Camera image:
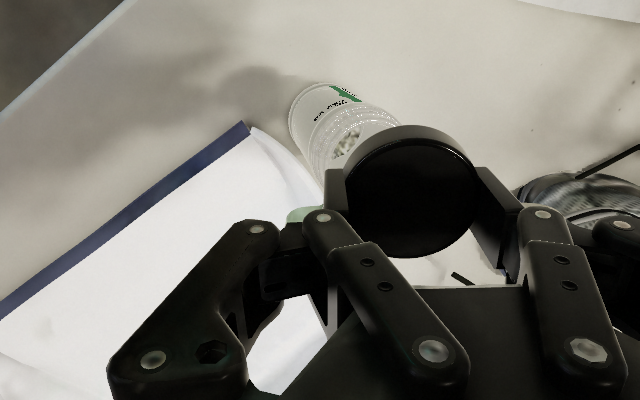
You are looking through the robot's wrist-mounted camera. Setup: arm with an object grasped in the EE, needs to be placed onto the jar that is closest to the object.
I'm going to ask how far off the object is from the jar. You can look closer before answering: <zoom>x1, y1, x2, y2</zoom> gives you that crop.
<zoom>270, 70, 510, 310</zoom>
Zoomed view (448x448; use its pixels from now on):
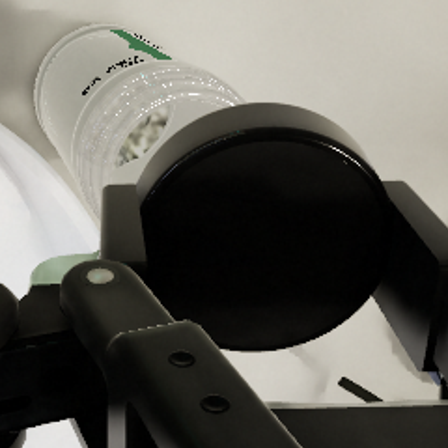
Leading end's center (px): (252, 218)
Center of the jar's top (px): (188, 178)
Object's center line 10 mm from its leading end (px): (259, 243)
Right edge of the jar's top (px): (273, 173)
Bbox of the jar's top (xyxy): [100, 88, 273, 261]
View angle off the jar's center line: 25 deg
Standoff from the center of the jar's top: 31.7 mm
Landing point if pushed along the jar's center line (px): (202, 172)
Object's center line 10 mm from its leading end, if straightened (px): (272, 235)
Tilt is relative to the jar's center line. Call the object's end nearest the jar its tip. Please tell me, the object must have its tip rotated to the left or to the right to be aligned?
To the left.
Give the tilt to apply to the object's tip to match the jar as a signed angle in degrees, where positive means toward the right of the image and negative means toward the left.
-13°
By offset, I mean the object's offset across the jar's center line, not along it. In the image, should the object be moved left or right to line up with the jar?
Left
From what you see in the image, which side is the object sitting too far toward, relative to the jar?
The right
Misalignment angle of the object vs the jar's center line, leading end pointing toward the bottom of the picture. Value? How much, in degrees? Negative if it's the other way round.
-8
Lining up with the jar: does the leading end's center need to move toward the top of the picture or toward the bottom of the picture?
Down
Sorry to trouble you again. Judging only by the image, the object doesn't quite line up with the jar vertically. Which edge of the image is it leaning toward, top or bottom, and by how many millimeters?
Top, 1.2 mm
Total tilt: 16 deg
